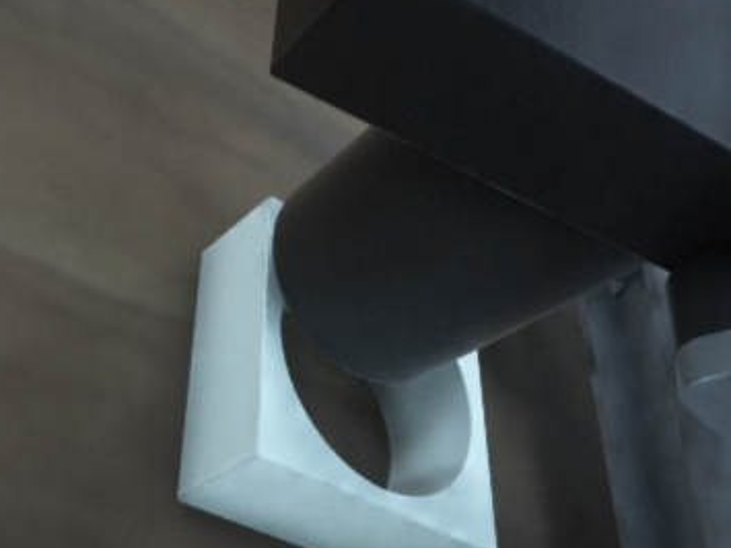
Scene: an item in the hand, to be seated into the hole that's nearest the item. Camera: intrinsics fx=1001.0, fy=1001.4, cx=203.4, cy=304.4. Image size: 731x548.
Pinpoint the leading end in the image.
(365, 277)
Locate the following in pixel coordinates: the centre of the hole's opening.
(381, 371)
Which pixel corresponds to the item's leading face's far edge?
(429, 241)
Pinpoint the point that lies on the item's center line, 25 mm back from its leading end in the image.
(475, 204)
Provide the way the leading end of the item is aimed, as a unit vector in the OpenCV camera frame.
[-0.48, 0.38, 0.79]
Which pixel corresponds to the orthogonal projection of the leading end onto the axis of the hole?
(402, 359)
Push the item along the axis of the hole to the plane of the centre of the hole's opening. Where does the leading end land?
(346, 290)
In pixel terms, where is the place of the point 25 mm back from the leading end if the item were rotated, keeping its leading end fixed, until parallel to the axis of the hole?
(487, 196)
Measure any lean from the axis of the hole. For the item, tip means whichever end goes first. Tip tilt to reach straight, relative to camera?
8.6° toward the camera.
